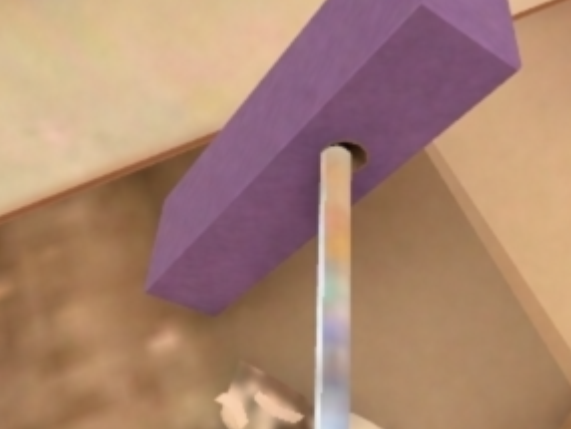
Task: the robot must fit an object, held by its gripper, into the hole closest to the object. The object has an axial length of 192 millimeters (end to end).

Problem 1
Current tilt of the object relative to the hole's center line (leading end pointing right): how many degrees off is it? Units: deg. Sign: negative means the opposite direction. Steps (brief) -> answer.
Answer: Leading end at (336, 150)
50 mm back along its center line: (332, 381)
If it were straight, that would be at (327, 369)
The difference has a component of 5.0 px right
At about 5.84 px/mm, that's 5.0 / 5.84 = 0.9 mm
Its back end leans asin(0.9 / 50) = 1° that way, so its leading end points left
Final answer: -1
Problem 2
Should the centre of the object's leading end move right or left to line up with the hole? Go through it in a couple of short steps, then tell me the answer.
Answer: Leading end at (336, 150), hole at (344, 157)
Gap along the axis ≈ 0.6 mm
Pushed straight in, it lands at (336, 148)
Its miss has a component of 8.8 px left
Scale that way ≈ 4.68 px/mm
Offset = 8.8 / 4.68 = 1.9 mm
Final answer: right
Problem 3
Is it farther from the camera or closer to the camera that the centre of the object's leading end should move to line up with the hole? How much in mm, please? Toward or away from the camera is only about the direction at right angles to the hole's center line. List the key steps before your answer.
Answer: Leading end at (336, 150), hole at (344, 157)
Gap along the axis ≈ 0.6 mm
Pushed straight in, it lands at (336, 148)
Its miss has a component of 9.1 px closer to the camera
Scale that way ≈ 3.23 px/mm
Offset = 9.1 / 3.23 = 2.8 mm
Final answer: 2.8 mm farther
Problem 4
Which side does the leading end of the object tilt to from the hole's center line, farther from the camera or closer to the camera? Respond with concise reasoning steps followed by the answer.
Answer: Leading end at (336, 150)
50 mm back along its center line: (332, 381)
If it were straight, that would be at (327, 369)
The difference has a component of 13.5 px farther from the camera
At about 2.37 px/mm, that's 13.5 / 2.37 = 5.7 mm
Its back end leans asin(5.7 / 50) = 7° that way, so its leading end points closer to the camera
Final answer: closer
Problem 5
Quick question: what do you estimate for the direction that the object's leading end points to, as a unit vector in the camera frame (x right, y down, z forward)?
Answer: [0.03, -0.88, 0.47]
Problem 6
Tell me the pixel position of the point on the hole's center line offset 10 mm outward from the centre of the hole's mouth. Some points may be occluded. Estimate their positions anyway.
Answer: (343, 193)
